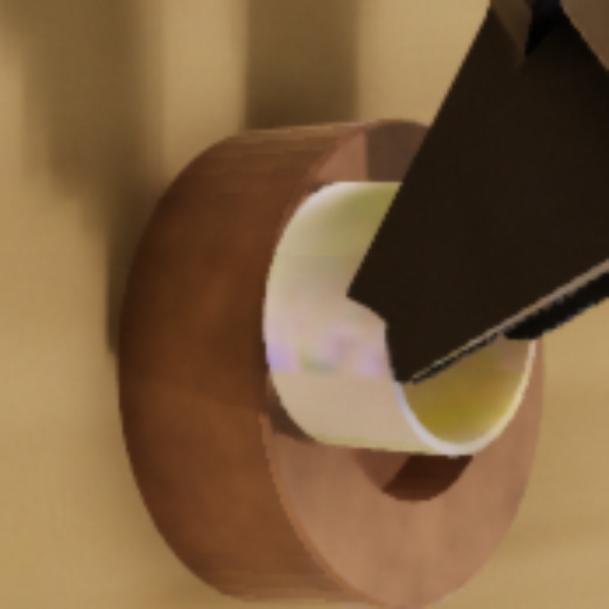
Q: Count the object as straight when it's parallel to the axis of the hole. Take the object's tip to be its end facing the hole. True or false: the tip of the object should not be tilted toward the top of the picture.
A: True

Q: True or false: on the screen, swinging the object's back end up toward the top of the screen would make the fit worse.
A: False

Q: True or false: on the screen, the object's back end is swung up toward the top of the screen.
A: False

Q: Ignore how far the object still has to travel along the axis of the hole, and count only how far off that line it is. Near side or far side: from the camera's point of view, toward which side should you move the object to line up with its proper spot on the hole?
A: Far side

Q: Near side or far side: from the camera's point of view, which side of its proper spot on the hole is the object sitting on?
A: Near side

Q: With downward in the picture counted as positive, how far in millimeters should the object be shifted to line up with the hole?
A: +3.8 mm

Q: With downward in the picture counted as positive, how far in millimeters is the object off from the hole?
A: -3.8 mm
